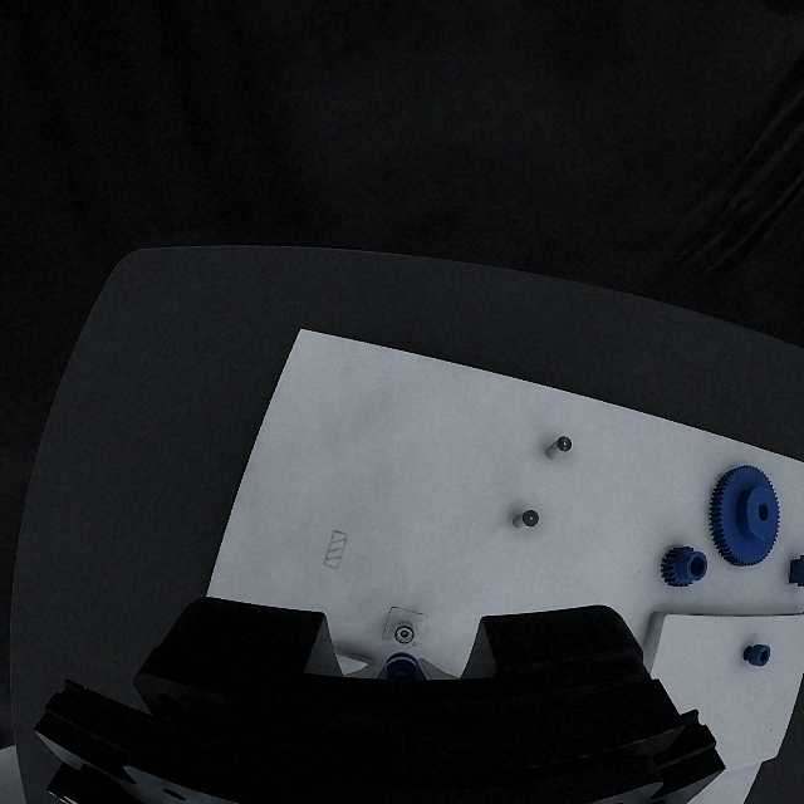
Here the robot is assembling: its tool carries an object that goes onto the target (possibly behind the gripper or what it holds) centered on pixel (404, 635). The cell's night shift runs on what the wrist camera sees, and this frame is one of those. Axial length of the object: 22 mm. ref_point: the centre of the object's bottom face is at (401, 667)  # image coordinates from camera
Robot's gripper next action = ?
Swing the object's tail end 5.3 degrees toward the bottom of the picture, pivoting on its leading end. Move the object 0.10 cm to the right and 1.29 cm toward the top of the picture. Then slide it straight on.
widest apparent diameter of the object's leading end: 35 px
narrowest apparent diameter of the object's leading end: 31 px
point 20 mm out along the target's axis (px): (403, 645)
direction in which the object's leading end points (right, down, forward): [0.00, 0.45, 0.90]
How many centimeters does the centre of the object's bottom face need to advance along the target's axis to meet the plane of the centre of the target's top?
Can't tell exactly from nearly end-on: about 0.00 to 1.80 cm. A side view would settle it.
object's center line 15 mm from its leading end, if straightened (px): (401, 678)
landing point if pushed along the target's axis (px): (402, 662)
